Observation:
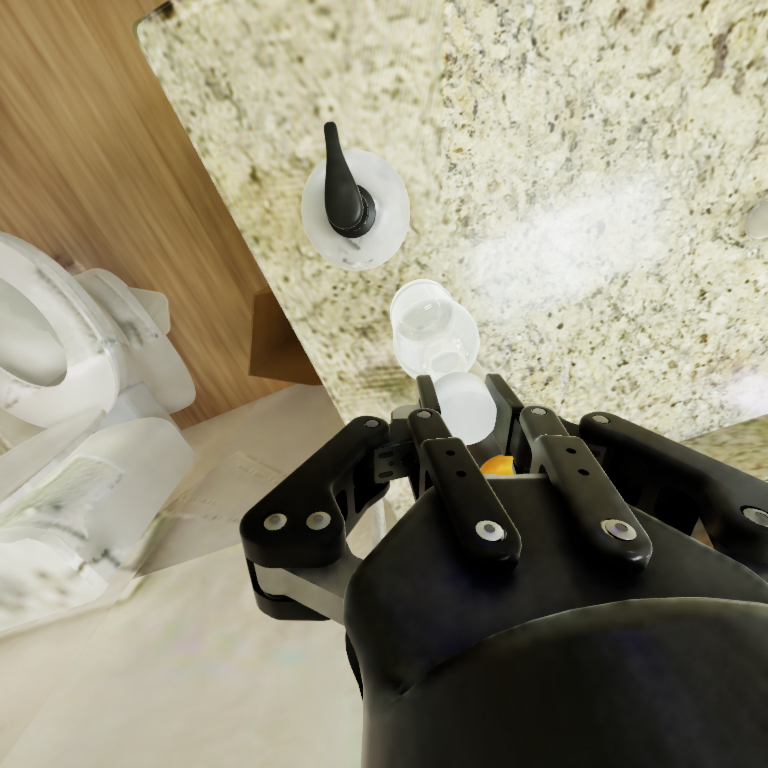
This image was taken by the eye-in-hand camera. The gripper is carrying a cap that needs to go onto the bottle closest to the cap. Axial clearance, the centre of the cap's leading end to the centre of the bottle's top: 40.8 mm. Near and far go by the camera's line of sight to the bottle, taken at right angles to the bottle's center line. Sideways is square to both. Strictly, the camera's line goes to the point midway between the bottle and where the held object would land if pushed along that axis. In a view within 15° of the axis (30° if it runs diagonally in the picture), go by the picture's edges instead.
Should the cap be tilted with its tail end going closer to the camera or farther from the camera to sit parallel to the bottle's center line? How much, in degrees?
Closer, 3°

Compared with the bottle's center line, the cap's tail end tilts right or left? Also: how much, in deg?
Left, 2°

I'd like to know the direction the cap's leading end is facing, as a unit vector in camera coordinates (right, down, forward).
[0.00, -0.46, 0.89]

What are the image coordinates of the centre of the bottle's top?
(447, 367)

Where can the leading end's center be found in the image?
(457, 398)

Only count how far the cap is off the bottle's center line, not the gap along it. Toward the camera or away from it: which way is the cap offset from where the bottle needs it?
Toward

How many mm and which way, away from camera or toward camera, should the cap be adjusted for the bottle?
1 mm away from the camera.

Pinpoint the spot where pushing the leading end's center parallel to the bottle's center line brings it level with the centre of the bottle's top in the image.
(443, 367)

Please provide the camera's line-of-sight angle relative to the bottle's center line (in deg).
24°
